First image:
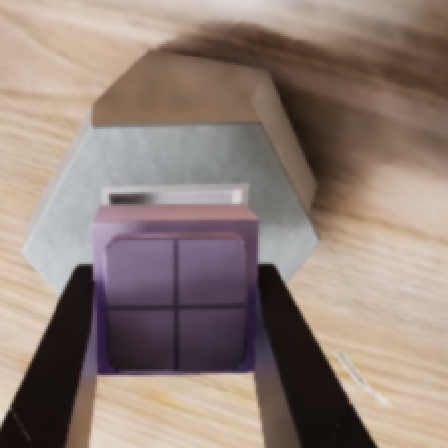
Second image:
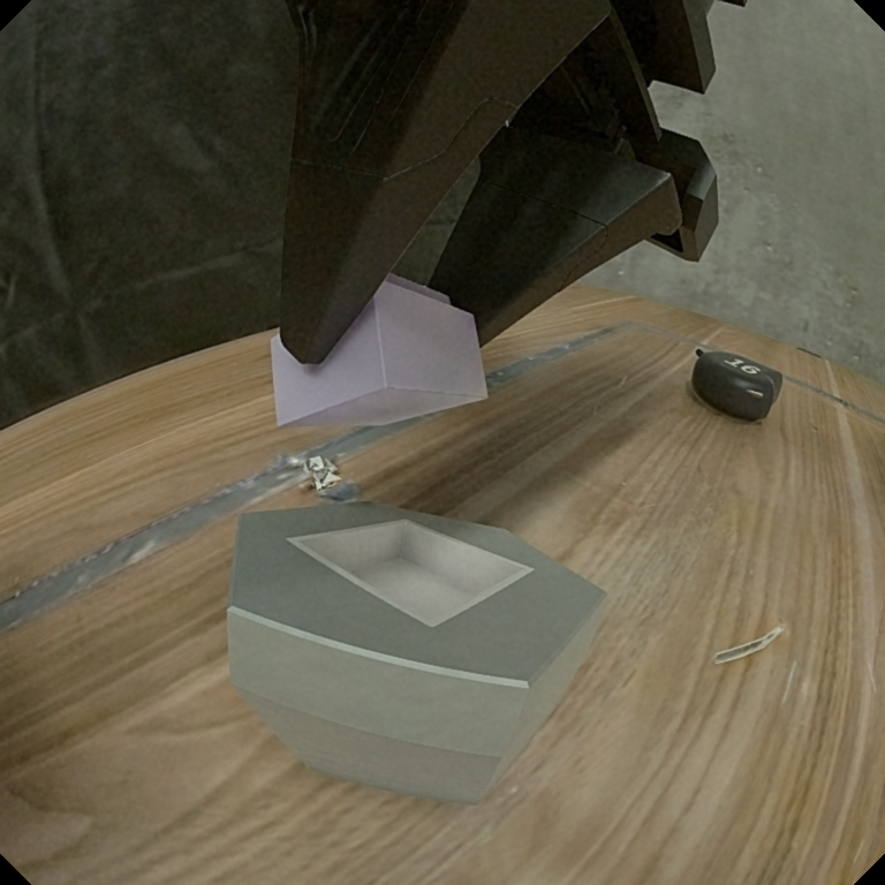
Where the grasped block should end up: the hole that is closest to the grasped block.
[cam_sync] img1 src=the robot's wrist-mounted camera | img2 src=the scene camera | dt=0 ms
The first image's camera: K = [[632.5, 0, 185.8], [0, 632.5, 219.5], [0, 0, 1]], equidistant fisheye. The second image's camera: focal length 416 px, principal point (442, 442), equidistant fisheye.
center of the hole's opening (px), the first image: (174, 247)
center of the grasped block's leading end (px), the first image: (172, 274)
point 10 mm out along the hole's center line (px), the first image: (178, 269)
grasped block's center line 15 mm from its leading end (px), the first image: (175, 294)
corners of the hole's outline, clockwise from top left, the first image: (109, 194), (241, 189), (232, 294), (113, 300)
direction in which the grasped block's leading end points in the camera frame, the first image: [-0.05, -0.18, 0.98]
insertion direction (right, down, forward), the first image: [-0.12, -0.52, 0.85]
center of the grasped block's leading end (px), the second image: (383, 411)
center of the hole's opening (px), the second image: (415, 558)
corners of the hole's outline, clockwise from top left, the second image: (297, 540), (406, 521), (524, 568), (430, 618)
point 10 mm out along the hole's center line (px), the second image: (423, 512)
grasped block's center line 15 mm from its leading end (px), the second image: (374, 342)
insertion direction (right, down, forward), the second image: [-0.18, 0.98, 0.10]
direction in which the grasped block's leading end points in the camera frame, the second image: [0.15, 0.99, -0.06]
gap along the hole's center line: 28 mm
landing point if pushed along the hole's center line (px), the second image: (363, 541)
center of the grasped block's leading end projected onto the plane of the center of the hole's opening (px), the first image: (162, 210)

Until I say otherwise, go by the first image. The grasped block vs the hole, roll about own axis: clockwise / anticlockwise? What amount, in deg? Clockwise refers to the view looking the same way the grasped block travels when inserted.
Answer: 0°

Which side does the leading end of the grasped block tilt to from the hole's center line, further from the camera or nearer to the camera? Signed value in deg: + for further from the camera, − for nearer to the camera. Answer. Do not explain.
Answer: 21

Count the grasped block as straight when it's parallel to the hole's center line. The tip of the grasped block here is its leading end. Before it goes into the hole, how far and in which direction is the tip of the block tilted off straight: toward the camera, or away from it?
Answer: 21° away from the camera

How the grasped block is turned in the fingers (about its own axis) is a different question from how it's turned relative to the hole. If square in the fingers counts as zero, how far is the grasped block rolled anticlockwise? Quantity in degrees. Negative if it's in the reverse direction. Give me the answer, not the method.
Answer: 0

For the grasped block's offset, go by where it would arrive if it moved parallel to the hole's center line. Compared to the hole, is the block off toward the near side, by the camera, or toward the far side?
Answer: Toward the near side, 12 mm.

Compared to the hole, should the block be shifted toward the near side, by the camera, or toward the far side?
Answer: Toward the far side, 12 mm.

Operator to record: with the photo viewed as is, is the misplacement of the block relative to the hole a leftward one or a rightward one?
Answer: Leftward

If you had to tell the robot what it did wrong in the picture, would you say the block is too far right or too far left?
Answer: I'd say it's too far left.
